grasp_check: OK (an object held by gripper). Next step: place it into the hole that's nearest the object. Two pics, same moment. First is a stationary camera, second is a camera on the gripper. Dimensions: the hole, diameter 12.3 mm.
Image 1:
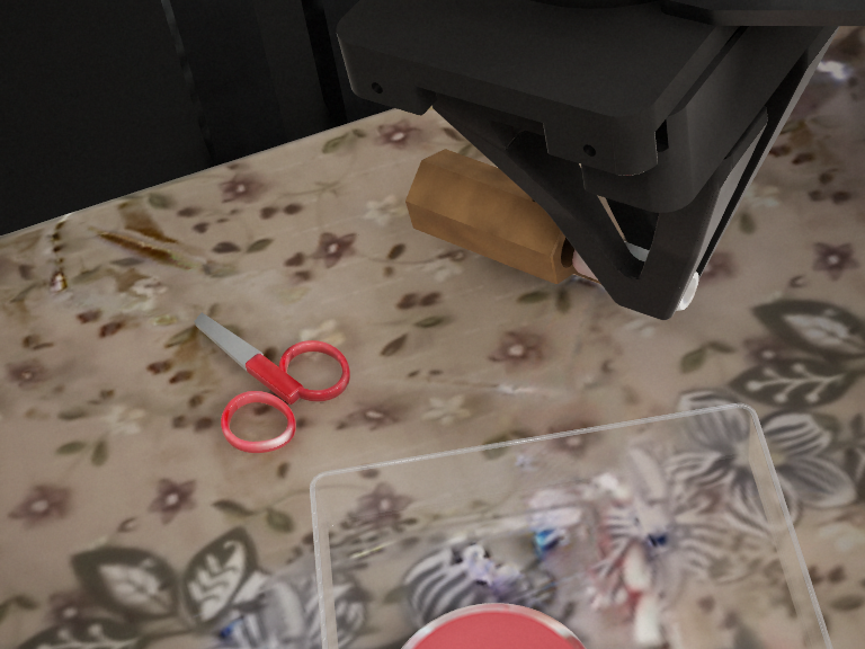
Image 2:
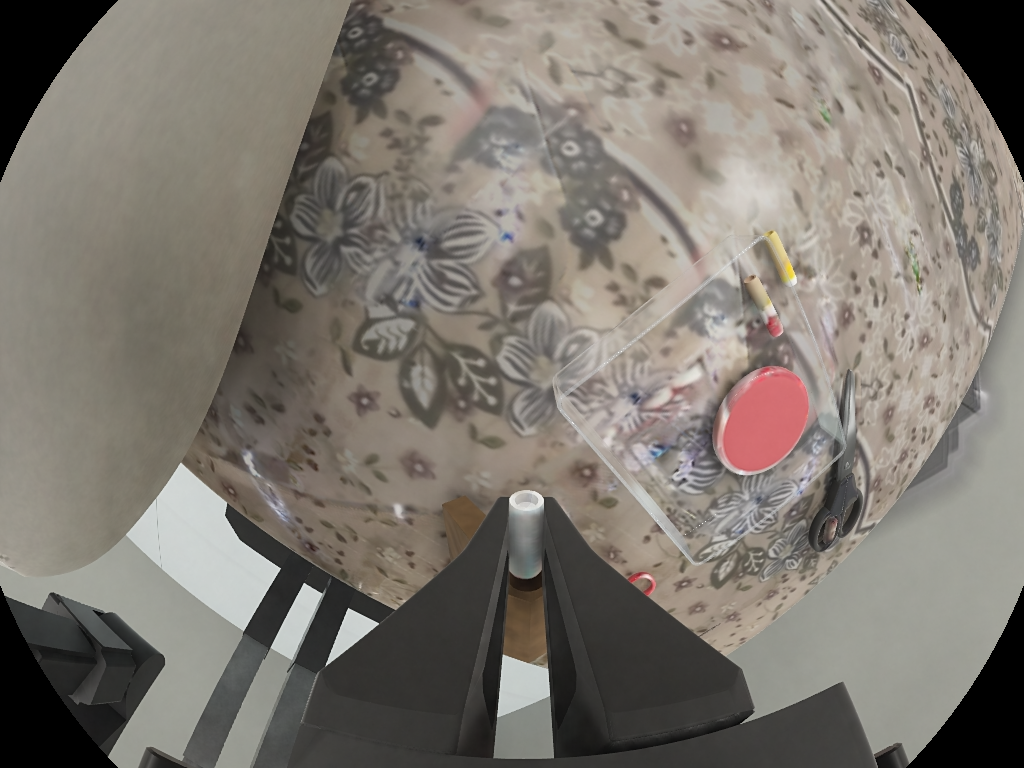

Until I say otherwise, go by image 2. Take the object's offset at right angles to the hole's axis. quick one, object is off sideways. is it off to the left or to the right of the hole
to the left

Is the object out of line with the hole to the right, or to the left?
left

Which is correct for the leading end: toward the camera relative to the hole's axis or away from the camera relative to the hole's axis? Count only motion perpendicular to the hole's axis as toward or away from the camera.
away
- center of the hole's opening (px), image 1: (574, 243)
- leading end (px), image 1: (582, 249)
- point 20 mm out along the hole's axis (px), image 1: (649, 271)
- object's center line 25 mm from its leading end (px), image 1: (676, 286)
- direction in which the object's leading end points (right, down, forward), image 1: [-0.83, -0.36, 0.44]
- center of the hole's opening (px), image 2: (527, 576)
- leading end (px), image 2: (525, 568)
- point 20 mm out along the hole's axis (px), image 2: (528, 531)
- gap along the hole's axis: 1.7 mm
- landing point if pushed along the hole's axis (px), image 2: (525, 572)
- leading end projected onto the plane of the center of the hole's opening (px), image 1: (576, 247)

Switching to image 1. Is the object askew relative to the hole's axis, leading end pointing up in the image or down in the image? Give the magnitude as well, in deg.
0°

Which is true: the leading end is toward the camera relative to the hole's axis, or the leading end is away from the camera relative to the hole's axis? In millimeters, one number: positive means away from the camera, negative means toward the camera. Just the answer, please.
2.0

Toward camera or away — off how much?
2.0 mm away from the camera.
